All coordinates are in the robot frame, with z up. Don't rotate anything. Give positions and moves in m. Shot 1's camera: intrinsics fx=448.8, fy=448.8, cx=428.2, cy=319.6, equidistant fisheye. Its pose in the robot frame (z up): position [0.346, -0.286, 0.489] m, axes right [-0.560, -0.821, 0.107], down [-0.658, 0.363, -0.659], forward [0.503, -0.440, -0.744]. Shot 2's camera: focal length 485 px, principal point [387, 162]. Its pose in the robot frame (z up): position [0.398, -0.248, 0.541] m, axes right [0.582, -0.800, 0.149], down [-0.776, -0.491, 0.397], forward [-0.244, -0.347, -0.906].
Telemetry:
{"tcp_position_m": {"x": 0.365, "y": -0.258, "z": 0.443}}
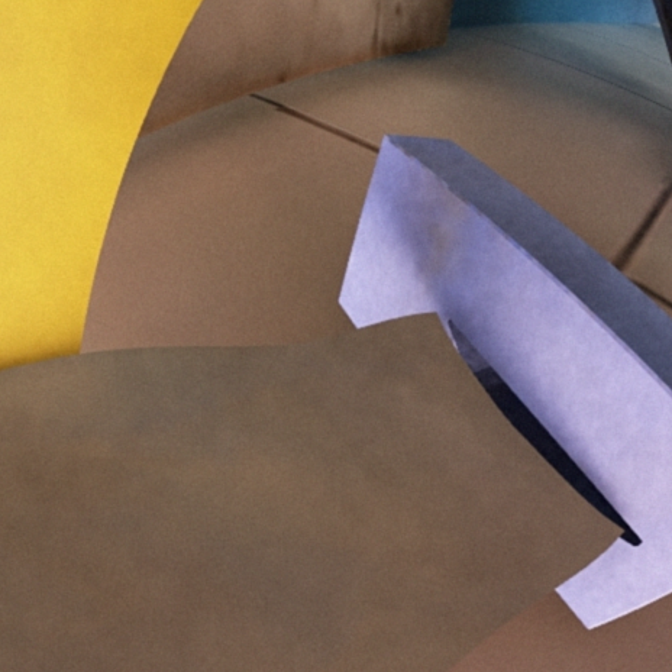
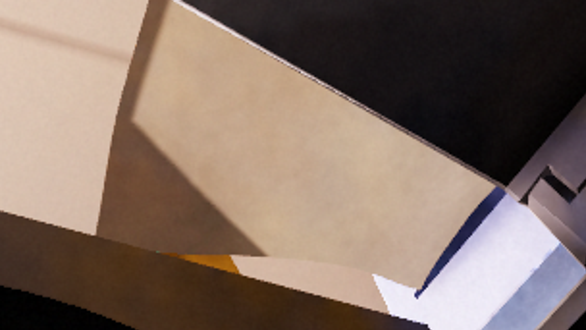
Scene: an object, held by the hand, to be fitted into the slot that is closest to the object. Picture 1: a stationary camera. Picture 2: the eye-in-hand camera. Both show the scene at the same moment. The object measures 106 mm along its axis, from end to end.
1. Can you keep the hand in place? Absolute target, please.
{"x": 0.365, "y": -0.258, "z": 0.443}
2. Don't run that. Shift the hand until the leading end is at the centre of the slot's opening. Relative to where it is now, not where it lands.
{"x": -0.003, "y": -0.002, "z": -0.002}
